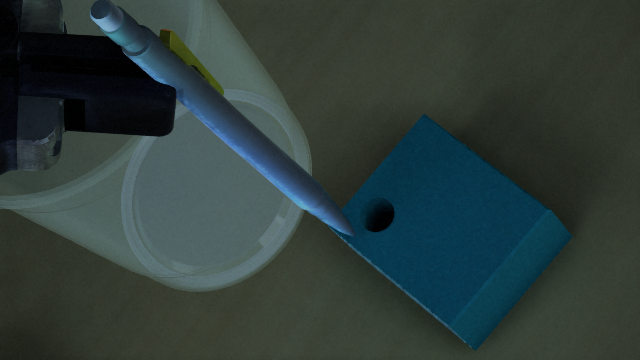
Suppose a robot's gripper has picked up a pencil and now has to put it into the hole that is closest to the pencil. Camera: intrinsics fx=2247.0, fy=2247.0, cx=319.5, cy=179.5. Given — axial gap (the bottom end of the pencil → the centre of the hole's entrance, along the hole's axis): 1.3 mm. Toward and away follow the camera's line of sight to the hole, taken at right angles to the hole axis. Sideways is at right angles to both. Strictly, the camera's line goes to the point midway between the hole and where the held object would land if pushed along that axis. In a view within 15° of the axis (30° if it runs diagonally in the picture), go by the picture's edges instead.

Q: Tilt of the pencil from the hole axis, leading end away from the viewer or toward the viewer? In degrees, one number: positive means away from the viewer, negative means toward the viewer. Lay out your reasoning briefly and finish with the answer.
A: If it were straight, the pencil would be seen about 30° from end-on
It's seen about 31° from end-on
Its back end leans 31 - 30 = 1° away from the viewer, so its leading end points toward the viewer
Answer: -1
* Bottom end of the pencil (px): (354, 235)
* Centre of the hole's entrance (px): (377, 214)
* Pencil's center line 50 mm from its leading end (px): (282, 169)
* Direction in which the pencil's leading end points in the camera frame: [0.40, 0.37, 0.84]
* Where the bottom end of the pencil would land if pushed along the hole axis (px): (356, 237)
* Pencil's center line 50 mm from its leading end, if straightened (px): (285, 169)
